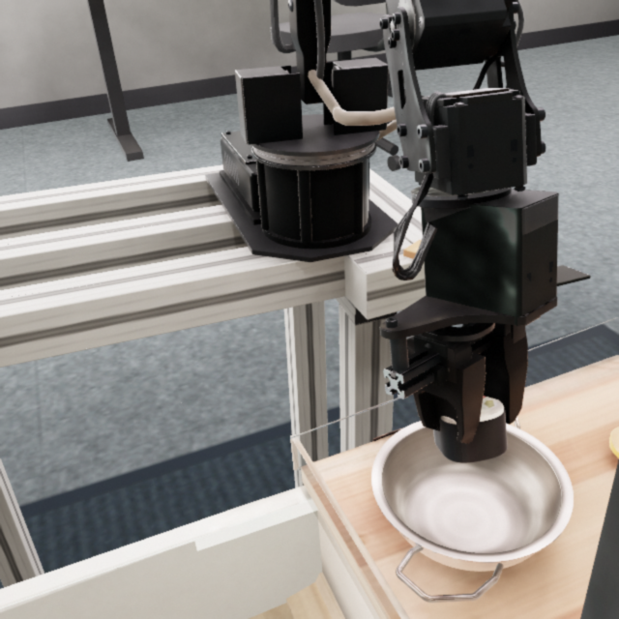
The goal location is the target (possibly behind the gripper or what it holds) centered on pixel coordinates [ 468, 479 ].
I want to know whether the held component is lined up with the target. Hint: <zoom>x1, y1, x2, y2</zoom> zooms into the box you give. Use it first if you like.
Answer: <zoom>290, 299, 610, 619</zoom>
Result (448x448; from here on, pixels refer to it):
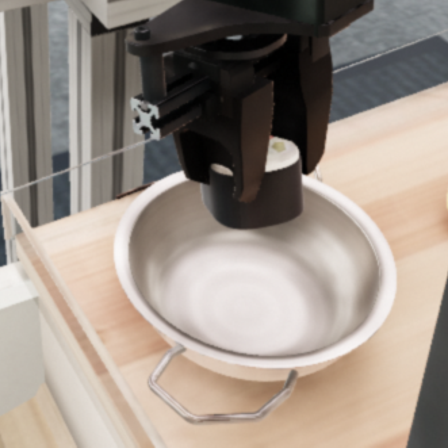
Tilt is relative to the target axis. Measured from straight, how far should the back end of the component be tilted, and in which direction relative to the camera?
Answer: 11°, toward the camera
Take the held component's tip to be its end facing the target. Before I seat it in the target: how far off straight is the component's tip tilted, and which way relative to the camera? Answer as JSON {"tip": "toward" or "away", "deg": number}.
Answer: {"tip": "toward", "deg": 11}
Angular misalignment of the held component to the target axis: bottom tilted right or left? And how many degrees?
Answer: 9° right
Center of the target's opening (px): (249, 252)
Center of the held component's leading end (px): (252, 203)
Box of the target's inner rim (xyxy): [127, 171, 379, 354]
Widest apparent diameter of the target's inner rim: 256 px
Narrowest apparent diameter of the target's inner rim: 178 px
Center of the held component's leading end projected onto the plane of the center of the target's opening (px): (248, 252)
